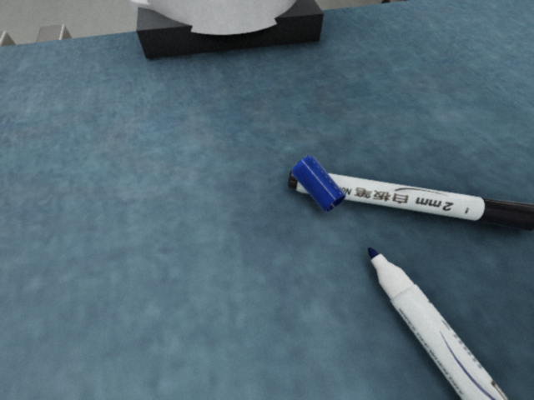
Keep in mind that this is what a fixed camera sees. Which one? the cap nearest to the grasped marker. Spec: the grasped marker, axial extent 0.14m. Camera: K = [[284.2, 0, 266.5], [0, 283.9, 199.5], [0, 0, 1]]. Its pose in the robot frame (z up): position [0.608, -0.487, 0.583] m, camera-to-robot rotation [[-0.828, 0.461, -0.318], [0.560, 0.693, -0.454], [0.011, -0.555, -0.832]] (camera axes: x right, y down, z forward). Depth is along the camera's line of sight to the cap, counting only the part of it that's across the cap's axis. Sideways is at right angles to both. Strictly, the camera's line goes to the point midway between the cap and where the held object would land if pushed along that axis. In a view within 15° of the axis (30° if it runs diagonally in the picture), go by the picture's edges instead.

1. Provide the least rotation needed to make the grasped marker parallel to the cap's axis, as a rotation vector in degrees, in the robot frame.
[-8, 1, 8]

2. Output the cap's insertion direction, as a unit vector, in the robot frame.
[0.00, -0.99, 0.11]

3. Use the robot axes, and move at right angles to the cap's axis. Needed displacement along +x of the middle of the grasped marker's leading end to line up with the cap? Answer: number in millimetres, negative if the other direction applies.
-0.2

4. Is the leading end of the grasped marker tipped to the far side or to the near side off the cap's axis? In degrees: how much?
10° to the far side

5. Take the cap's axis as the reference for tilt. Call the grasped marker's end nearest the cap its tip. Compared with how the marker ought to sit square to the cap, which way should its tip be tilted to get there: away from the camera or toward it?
Toward it

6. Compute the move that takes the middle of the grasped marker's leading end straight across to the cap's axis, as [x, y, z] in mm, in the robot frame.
[-0.2, 0.3, 3.1]

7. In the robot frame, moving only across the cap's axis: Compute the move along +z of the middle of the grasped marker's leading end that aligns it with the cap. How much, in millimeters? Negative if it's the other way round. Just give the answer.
3.1

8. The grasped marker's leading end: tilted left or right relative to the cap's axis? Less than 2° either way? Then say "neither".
right

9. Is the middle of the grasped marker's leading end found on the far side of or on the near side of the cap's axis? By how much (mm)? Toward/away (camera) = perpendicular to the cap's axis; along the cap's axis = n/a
Unclear from this view: somewhere between 3.0 mm to the near side and 9.0 mm to the far side. A closer look or another angle would help.
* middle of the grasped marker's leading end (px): (368,248)
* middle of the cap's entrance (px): (335,203)
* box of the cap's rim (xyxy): [326, 195, 344, 211]
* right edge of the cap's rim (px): (344,196)
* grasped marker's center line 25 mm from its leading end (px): (401,290)
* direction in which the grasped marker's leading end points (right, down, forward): [-0.44, -0.74, 0.51]
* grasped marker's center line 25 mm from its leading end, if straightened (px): (403,288)
